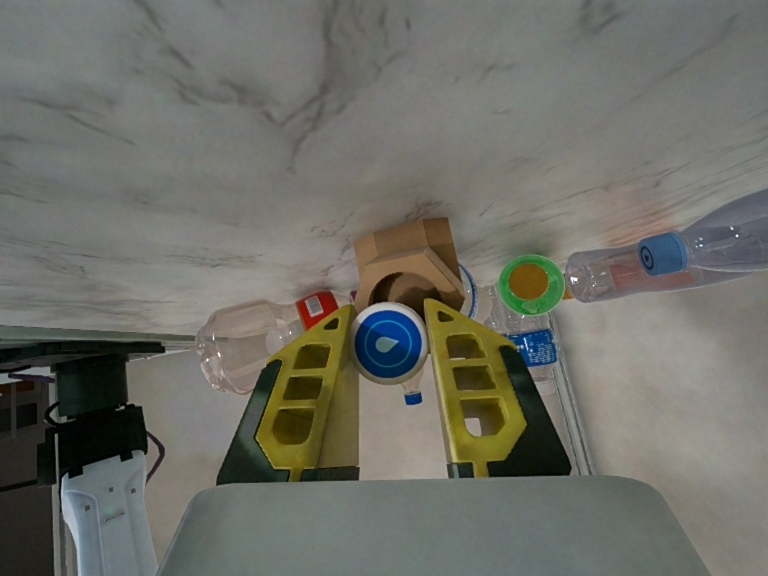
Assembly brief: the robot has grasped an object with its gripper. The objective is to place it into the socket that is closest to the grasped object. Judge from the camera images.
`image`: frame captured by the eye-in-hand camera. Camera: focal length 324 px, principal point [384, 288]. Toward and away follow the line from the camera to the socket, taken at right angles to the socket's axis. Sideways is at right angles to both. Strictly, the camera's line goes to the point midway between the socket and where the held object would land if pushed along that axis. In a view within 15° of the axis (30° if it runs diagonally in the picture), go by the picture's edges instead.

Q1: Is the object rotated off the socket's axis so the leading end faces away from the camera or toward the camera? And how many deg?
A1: Away, 19°

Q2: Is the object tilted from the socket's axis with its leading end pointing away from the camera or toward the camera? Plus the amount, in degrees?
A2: Away, 19°

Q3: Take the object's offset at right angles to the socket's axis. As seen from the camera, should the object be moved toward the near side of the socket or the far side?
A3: near
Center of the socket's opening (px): [404, 308]
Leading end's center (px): [390, 340]
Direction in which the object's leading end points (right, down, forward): [0.07, 0.07, 0.99]
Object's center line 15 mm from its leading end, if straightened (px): [382, 355]
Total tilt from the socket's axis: 19°
